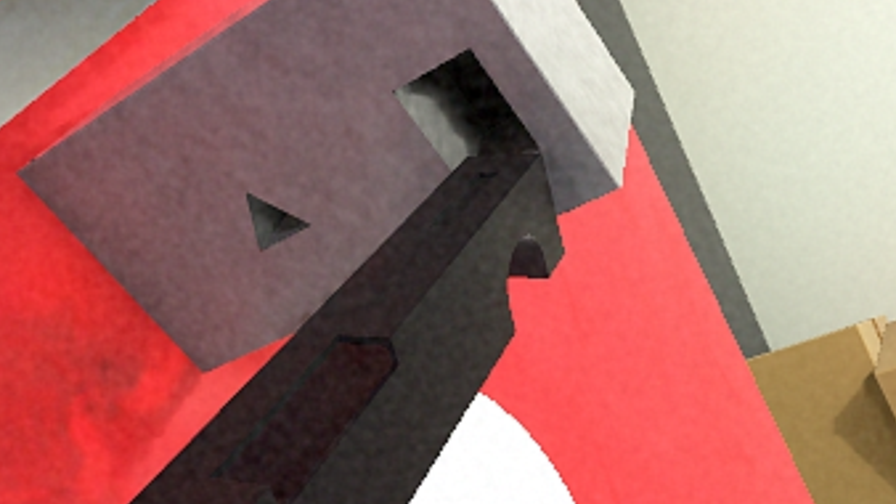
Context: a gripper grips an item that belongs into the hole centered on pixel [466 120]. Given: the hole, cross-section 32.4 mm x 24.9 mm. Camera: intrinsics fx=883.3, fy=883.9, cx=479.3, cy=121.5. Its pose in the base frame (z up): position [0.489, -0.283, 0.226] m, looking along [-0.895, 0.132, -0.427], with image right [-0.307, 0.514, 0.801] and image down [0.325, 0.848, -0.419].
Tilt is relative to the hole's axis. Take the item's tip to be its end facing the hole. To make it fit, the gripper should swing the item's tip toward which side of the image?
Left
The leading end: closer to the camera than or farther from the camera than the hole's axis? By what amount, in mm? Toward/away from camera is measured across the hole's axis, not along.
farther, 15 mm
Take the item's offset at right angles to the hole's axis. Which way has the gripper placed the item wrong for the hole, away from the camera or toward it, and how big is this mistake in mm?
Away from the camera, 15 mm.
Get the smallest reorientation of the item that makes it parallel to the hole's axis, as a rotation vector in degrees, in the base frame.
[1, -7, 9]
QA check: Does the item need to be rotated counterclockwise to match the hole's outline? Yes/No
Yes
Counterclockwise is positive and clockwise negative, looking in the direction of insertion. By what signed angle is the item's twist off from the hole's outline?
-19°
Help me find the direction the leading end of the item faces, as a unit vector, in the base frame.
[-0.99, -0.02, 0.13]
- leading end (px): (516, 204)
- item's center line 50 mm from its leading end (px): (430, 314)
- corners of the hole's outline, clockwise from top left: (392, 91), (469, 47), (541, 149), (463, 187)
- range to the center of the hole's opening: 22.7 cm
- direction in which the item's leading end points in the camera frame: [0.40, -0.39, 0.83]
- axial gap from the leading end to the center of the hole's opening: 5 mm
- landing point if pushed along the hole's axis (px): (519, 194)
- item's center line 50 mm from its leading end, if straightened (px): (474, 334)
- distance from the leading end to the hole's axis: 25 mm
